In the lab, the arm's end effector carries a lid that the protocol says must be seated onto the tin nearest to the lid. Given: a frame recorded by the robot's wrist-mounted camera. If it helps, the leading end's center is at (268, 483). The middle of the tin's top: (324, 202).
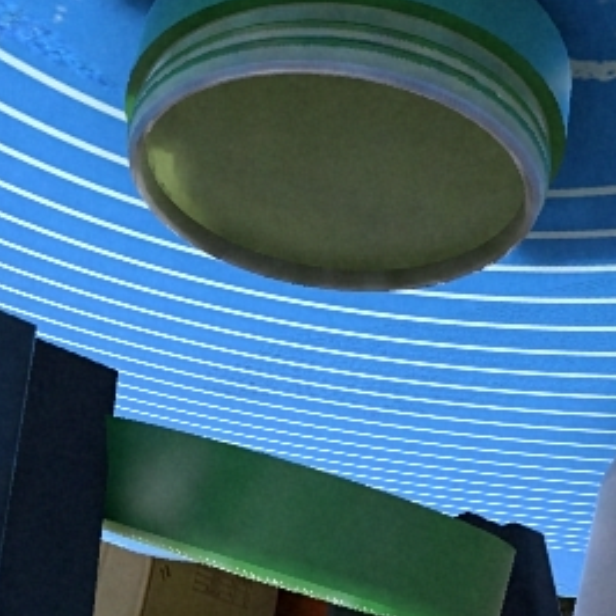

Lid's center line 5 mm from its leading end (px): (254, 533)
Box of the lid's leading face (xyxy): [39, 405, 515, 553]
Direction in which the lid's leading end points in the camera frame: [0.29, -0.94, 0.15]
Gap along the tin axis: 28.3 mm
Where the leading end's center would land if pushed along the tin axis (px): (315, 227)
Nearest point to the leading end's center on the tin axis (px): (276, 471)

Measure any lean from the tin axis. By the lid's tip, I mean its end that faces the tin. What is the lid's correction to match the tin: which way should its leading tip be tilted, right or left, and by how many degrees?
Left, 5.9 degrees

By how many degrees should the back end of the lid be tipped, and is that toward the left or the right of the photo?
5.9°, toward the right.

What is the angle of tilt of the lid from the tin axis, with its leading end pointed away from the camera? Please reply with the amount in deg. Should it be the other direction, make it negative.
-7.6

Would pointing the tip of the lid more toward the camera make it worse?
Yes

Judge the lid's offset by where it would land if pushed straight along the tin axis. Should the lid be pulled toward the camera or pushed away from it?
pulled

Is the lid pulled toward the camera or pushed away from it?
pushed
